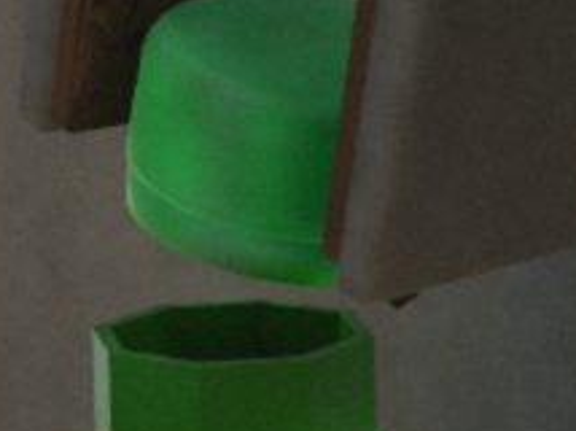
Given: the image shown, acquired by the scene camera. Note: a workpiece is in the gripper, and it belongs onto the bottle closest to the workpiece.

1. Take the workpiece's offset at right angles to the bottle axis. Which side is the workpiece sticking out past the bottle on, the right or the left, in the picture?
right
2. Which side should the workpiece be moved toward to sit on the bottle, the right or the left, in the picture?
left
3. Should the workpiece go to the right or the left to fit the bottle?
It should go to the left.
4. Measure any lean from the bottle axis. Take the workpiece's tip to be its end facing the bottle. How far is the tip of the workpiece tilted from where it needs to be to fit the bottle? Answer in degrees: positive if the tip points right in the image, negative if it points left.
-9°
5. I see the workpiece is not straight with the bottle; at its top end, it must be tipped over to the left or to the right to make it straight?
It must be tipped to the left.
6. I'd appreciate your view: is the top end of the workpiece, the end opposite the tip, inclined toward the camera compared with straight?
Yes
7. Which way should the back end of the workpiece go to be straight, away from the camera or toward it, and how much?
Away from the camera, 11 degrees.
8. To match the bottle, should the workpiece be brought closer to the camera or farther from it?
Farther
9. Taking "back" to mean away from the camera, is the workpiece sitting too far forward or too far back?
too far forward
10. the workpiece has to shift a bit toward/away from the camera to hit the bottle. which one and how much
away, 5.2 mm
